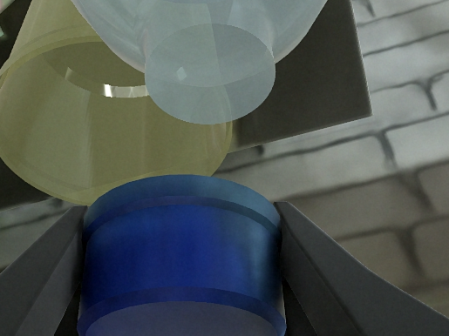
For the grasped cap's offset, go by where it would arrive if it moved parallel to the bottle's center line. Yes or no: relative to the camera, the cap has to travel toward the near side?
Yes
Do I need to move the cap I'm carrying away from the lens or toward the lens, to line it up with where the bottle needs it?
I need to move it toward the lens.
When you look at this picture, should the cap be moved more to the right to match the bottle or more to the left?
right
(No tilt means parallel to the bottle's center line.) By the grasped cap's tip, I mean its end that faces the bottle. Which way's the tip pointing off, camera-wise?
Toward the camera.
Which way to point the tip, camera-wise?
Away from the camera.
